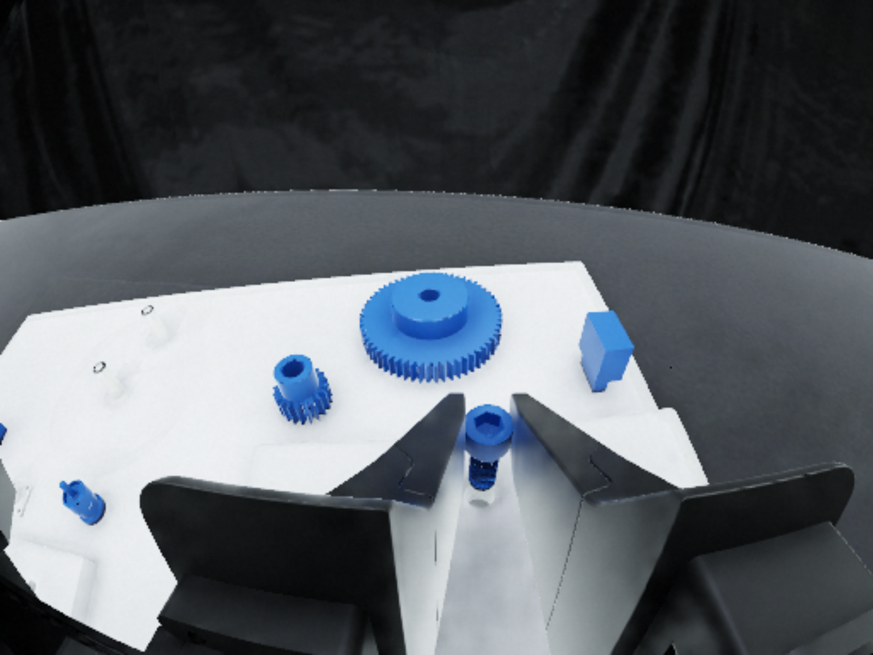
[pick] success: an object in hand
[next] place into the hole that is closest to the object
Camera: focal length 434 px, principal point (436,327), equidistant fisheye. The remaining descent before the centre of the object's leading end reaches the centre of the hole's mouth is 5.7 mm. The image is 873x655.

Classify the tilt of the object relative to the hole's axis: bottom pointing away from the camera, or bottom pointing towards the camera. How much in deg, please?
1° towards

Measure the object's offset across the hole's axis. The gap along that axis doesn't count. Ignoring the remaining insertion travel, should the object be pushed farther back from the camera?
No.

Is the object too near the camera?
No

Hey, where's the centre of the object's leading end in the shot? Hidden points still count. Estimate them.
(481,479)

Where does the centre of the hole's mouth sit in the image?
(480,493)

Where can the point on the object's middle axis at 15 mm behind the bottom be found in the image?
(485,451)

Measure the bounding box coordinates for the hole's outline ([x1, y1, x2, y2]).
[465, 480, 495, 507]

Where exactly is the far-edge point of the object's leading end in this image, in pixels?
(483,467)

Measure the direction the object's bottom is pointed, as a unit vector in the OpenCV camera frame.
[0.02, 0.75, 0.66]

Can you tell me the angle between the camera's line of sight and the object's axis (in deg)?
29

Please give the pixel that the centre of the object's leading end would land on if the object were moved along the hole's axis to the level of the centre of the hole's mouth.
(480,487)
